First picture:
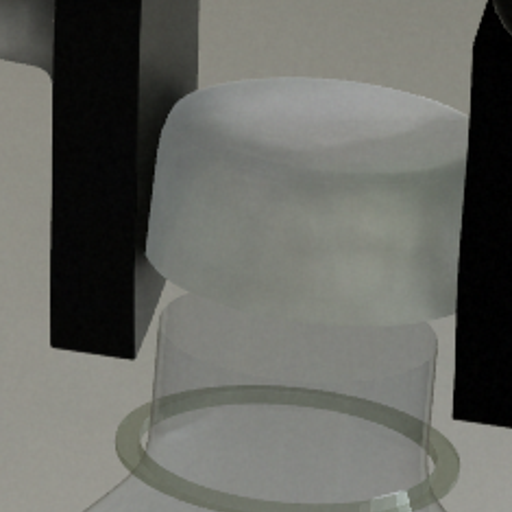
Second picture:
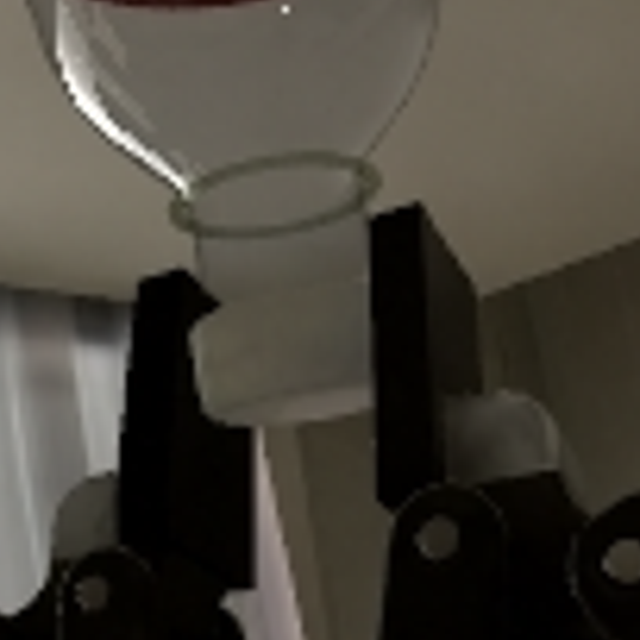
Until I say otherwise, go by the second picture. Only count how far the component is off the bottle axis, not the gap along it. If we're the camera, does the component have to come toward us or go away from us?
toward us
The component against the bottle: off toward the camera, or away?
away
